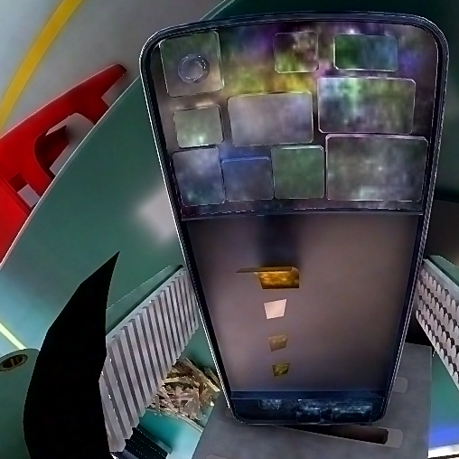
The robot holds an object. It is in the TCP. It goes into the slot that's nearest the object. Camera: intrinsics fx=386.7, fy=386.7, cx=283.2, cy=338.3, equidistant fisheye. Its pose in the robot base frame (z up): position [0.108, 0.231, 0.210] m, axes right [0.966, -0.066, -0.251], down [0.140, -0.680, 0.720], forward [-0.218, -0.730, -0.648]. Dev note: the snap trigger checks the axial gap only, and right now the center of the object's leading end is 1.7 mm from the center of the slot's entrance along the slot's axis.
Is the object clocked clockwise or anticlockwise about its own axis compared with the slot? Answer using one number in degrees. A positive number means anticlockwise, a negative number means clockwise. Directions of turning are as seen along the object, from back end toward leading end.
12
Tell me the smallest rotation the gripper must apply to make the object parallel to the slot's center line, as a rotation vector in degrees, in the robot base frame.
[0, 0, 0]
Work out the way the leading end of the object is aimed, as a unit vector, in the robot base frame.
[0.00, -1.00, 0.00]
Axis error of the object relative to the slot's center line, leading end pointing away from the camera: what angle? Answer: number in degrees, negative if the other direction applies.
0
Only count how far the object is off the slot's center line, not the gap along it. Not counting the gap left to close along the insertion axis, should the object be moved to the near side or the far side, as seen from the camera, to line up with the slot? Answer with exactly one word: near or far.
near
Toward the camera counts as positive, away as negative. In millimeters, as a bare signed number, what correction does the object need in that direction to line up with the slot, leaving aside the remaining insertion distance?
2
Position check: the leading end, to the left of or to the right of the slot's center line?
Left
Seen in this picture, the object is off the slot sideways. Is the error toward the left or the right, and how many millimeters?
Toward the left, 2 mm
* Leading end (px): (308, 420)
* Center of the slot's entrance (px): (312, 424)
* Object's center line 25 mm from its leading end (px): (307, 391)
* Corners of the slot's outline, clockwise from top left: (242, 403), (388, 429), (386, 444), (237, 417)
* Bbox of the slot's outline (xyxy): [237, 403, 388, 444]
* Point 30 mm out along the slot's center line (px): (311, 390)
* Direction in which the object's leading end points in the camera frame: [0.07, 0.68, 0.73]
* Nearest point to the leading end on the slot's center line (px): (312, 422)
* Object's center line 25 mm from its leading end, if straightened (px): (307, 391)
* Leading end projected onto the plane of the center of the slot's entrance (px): (308, 421)
